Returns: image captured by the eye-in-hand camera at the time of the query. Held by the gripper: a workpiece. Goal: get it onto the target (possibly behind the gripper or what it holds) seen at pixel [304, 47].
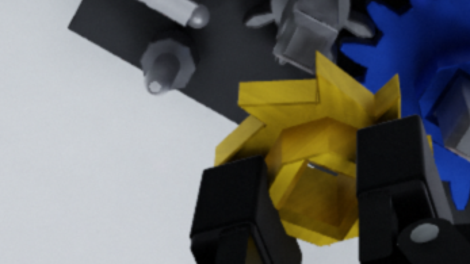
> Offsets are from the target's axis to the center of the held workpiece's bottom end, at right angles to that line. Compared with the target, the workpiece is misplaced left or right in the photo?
Right
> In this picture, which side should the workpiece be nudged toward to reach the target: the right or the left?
It should be nudged toward the left.
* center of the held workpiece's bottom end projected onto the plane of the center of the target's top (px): (325, 104)
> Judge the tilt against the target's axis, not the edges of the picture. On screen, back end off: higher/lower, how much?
Lower, 19°
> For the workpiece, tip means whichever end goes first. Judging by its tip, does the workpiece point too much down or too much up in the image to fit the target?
up
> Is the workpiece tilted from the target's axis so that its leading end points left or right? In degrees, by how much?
left, 2°
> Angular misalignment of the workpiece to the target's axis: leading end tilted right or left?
left
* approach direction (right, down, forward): [0.03, -0.32, 0.95]
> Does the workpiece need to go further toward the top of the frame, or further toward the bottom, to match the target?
Further toward the top
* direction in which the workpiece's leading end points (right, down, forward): [0.00, -0.61, 0.79]
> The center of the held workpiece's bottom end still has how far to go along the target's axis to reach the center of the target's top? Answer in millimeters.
Can't tell exactly from nearly end-on: about 7 to 28 mm. A side view would settle it.
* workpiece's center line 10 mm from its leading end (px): (323, 183)
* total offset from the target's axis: 9.9 mm
